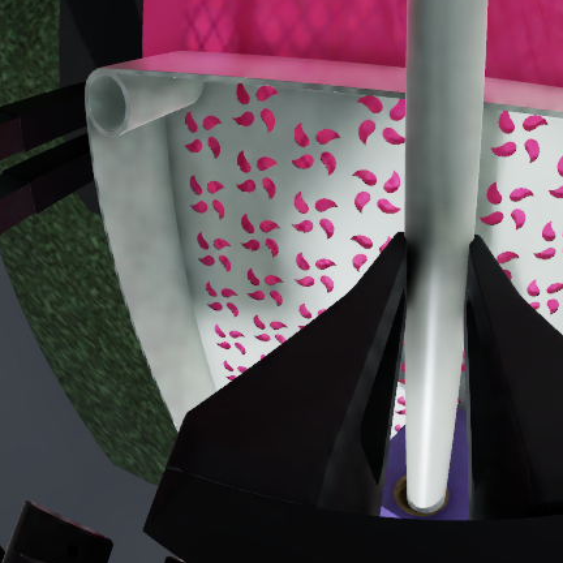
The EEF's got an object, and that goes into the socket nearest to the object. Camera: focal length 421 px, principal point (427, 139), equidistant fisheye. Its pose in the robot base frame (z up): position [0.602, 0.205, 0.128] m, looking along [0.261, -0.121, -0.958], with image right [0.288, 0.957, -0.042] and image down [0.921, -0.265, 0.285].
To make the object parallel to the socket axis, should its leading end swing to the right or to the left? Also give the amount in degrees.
4.5° left

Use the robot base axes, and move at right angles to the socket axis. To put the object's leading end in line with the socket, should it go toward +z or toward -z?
-z

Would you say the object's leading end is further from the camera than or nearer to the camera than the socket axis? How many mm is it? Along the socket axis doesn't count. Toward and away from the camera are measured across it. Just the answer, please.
2.6 mm nearer

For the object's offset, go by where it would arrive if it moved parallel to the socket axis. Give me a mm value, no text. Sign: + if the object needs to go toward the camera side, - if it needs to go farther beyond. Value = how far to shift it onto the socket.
-2.6

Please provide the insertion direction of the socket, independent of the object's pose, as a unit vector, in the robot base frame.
[0.92, -0.39, 0.00]

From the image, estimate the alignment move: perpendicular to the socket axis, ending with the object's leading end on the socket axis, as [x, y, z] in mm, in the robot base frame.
[-0.8, -2.0, -2.9]

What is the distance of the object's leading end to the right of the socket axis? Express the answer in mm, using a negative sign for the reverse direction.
2.6

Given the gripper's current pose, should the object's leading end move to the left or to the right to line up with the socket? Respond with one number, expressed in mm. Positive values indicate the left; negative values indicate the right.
2.6

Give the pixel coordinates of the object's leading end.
(425, 497)

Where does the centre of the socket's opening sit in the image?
(421, 493)

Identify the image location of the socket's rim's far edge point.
(426, 475)

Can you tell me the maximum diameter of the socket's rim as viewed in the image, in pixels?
46

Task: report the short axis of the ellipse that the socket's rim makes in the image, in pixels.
37

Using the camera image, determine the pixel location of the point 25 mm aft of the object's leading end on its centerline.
(427, 475)

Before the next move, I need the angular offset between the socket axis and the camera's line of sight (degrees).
25.5

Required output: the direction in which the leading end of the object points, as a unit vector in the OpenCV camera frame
[-0.02, 0.96, 0.28]

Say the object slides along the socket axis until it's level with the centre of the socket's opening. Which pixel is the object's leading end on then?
(425, 498)

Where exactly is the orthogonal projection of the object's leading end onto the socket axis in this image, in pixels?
(421, 492)

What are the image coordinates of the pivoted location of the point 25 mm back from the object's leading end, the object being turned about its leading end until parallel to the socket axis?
(431, 476)
